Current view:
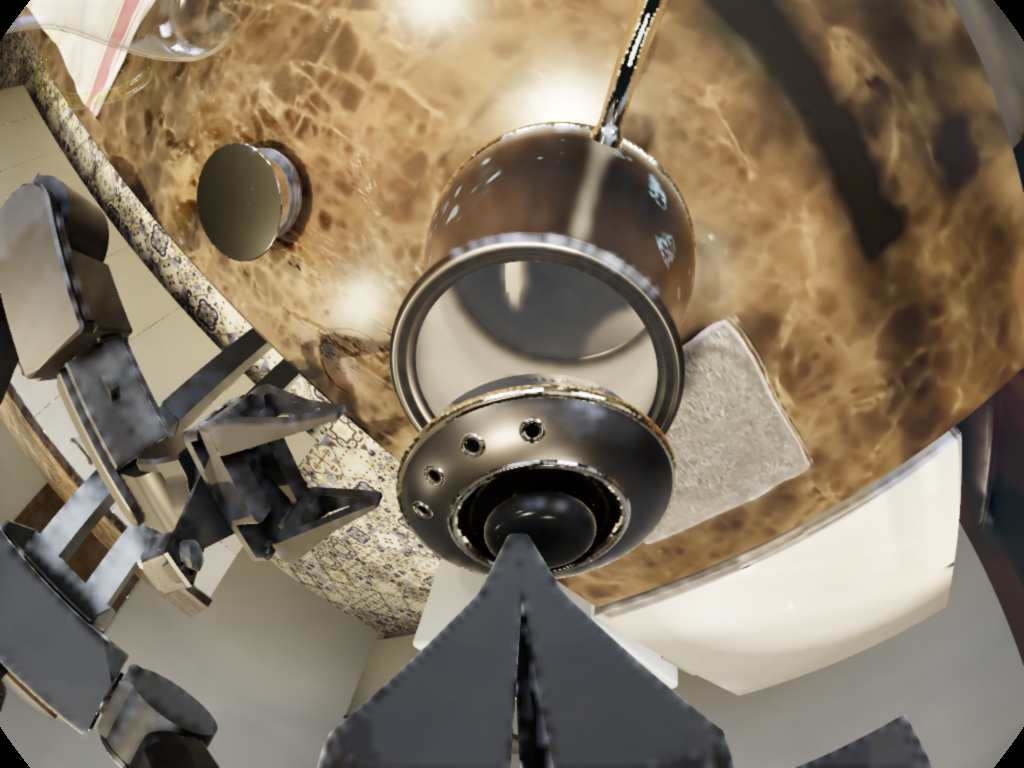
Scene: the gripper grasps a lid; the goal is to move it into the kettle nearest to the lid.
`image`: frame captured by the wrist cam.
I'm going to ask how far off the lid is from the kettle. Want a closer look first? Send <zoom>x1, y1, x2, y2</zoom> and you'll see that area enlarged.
<zoom>370, 160, 920, 710</zoom>
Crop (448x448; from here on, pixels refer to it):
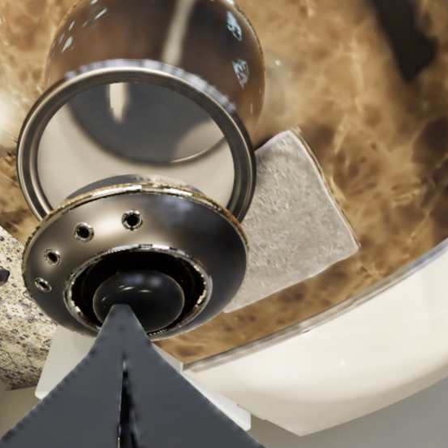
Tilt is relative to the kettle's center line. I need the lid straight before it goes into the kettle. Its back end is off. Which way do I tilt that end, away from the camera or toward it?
Away from the camera.
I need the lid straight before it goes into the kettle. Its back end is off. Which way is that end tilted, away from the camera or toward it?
Toward the camera.
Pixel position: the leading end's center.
(135, 252)
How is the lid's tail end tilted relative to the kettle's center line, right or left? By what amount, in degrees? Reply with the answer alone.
9.8 degrees right
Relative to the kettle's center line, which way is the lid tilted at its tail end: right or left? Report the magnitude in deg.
9.8 degrees right
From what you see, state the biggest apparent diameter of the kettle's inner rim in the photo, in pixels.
225
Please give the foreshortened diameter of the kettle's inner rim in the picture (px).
189
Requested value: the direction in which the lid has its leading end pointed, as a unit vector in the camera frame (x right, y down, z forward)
[-0.01, -0.54, 0.84]
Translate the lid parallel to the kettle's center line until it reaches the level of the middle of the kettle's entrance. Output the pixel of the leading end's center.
(138, 231)
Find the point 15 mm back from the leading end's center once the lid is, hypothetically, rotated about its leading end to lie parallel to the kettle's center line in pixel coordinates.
(129, 283)
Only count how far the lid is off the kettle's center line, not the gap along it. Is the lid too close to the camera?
No.
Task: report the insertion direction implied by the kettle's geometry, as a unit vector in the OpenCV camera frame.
[0.17, -0.54, 0.83]
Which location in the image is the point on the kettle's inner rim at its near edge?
(150, 74)
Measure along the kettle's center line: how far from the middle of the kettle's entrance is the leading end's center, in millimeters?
12.2 mm
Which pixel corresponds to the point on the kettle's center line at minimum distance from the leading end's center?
(126, 207)
